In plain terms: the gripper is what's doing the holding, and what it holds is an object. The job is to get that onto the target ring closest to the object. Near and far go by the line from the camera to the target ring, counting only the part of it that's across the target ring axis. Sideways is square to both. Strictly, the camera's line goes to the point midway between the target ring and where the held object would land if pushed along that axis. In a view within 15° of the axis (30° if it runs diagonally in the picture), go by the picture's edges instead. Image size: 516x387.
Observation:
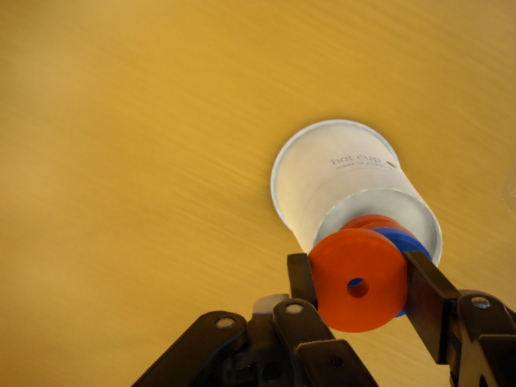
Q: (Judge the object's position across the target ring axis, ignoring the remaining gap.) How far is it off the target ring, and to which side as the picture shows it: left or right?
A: 11.2 mm to the left
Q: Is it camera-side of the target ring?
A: Yes.
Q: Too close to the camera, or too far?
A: Too close.
